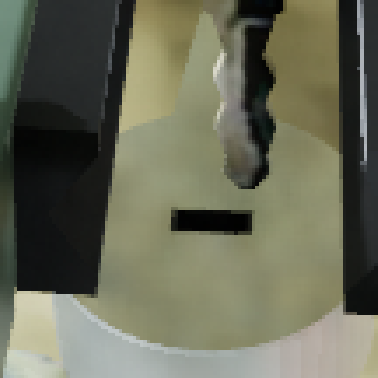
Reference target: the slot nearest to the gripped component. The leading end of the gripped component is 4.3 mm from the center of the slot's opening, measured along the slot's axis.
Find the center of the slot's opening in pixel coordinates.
(212, 221)
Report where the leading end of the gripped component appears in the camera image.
(247, 183)
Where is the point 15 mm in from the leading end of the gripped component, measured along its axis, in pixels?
(245, 98)
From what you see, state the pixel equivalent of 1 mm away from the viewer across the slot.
5.7
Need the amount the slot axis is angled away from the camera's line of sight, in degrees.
44
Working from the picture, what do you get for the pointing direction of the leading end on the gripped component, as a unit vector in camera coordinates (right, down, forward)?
[0.03, 0.78, 0.62]
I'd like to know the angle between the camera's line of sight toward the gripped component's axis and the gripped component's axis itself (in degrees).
43
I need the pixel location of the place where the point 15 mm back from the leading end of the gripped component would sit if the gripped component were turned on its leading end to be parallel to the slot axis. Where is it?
(246, 96)
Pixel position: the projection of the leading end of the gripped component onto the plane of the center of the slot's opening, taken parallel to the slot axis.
(247, 207)
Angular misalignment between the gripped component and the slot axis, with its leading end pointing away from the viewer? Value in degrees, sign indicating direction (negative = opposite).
2
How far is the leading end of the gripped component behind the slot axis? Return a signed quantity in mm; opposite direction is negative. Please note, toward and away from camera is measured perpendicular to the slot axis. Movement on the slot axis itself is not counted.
2.4
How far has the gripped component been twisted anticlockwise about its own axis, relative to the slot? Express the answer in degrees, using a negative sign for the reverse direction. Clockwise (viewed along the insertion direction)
1
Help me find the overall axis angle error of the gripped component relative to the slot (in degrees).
2
